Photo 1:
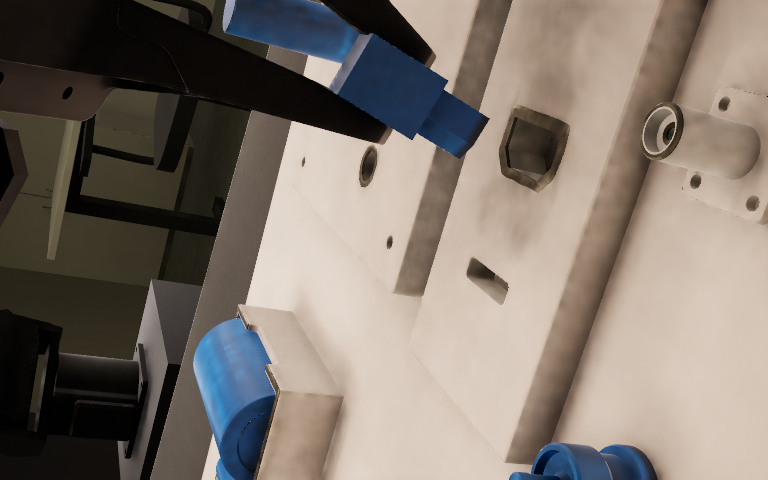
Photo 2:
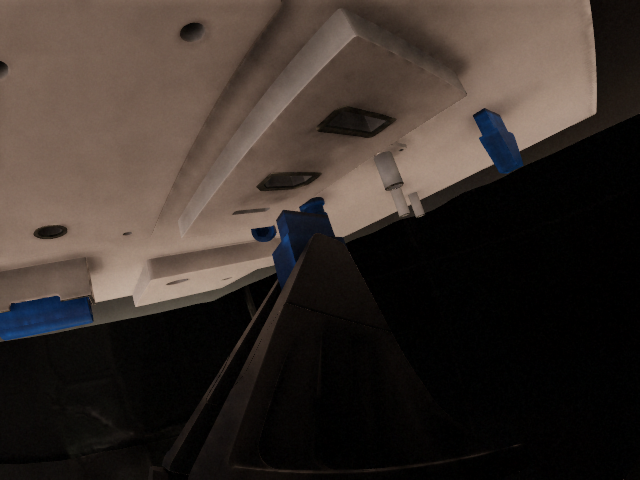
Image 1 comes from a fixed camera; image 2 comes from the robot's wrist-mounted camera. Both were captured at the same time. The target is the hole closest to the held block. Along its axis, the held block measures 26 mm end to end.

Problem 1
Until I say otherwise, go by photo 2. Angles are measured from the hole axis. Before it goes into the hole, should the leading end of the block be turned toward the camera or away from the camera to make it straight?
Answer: toward
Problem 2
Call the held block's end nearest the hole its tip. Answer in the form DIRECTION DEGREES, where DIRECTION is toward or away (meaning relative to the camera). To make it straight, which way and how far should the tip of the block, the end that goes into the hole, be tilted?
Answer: toward 21
